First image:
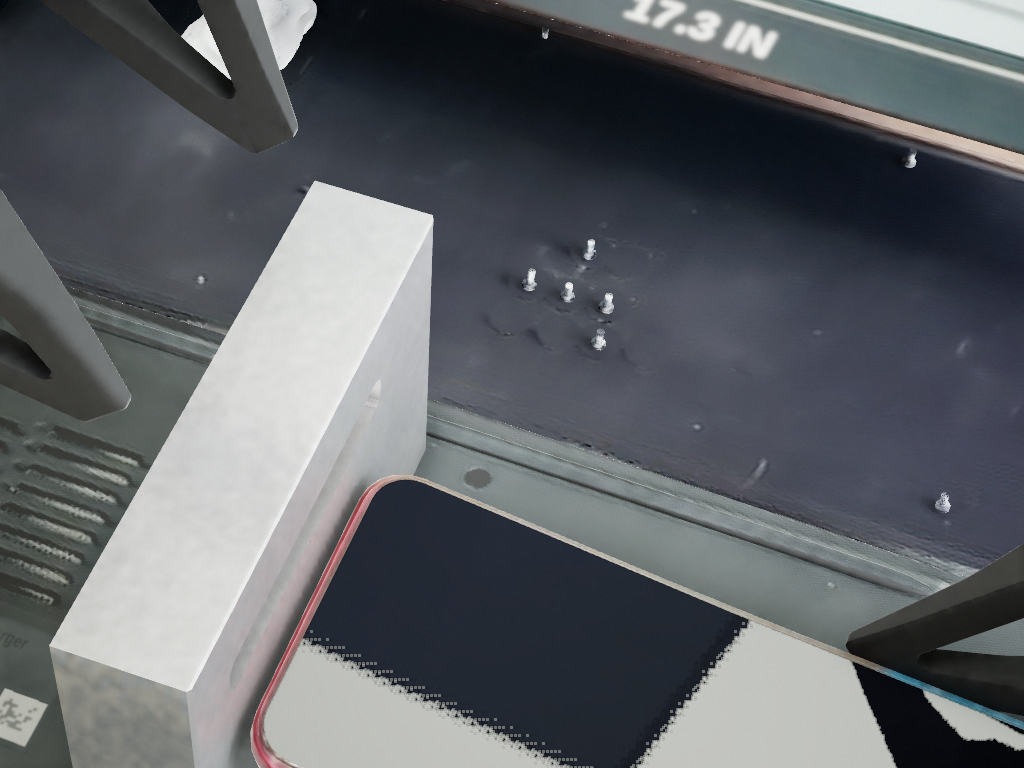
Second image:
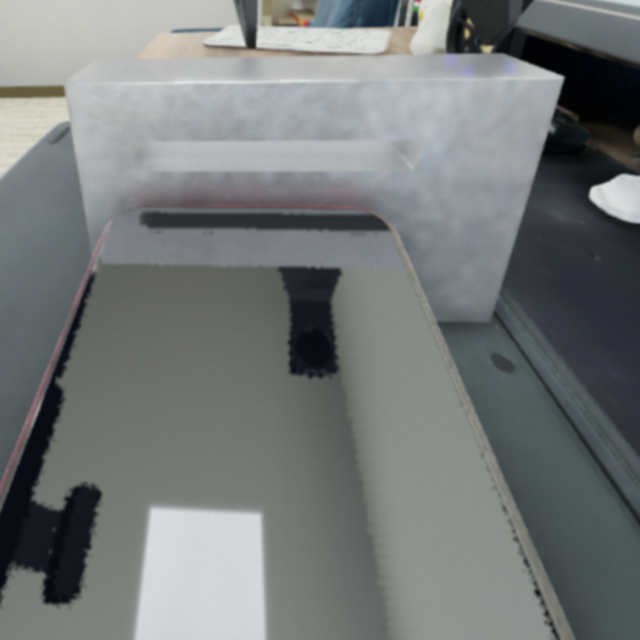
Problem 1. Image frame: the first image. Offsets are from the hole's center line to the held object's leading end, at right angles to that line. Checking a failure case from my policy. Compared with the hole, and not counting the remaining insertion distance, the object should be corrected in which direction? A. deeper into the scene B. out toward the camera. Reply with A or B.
B
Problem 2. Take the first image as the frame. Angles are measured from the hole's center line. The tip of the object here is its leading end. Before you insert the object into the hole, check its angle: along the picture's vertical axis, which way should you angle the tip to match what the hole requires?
Down
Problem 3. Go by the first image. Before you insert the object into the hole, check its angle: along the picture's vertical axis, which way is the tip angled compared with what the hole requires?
Up
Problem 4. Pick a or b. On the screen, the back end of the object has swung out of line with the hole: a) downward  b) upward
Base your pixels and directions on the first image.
a
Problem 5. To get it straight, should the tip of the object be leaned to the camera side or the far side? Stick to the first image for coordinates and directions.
Lean it 7° to the far side.
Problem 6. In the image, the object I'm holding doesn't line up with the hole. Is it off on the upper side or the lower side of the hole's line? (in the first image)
lower
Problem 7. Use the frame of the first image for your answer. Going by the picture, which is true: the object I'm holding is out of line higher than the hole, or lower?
lower
